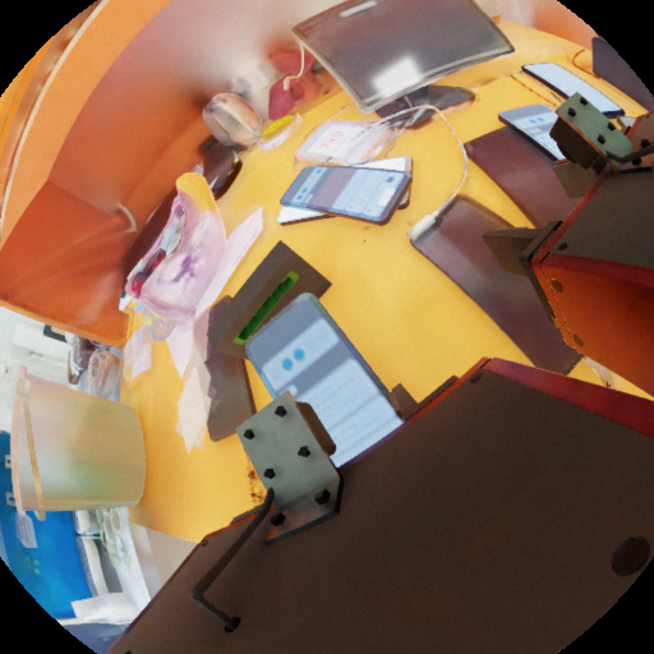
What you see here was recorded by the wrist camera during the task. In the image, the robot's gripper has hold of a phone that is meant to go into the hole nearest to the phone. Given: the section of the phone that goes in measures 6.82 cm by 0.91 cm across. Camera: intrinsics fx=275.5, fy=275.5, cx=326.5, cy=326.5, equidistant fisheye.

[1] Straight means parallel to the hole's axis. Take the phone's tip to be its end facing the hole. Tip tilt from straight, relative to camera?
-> 14° toward the camera.

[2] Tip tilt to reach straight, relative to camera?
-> 14° away from the camera.

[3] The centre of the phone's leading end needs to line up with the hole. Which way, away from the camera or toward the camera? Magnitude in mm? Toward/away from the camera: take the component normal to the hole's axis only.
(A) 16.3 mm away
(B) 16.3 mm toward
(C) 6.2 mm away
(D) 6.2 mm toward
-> A

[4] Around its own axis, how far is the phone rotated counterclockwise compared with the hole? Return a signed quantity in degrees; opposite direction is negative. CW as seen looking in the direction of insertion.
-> -6

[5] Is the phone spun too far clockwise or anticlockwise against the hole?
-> clockwise

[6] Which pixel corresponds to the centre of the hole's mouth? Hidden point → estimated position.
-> (265, 309)

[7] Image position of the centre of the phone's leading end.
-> (275, 318)

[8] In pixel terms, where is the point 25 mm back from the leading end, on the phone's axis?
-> (292, 343)

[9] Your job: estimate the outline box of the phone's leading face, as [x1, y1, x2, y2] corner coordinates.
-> [245, 291, 306, 343]

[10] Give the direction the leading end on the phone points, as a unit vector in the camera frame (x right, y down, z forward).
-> [-0.56, -0.75, 0.35]

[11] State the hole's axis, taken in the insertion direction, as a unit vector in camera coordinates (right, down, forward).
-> [-0.56, -0.61, 0.56]

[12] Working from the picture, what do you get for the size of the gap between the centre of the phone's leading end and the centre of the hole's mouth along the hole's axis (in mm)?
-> 30.3

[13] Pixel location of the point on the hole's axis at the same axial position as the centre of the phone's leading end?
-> (280, 331)

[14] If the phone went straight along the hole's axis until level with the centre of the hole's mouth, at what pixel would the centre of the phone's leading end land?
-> (259, 296)
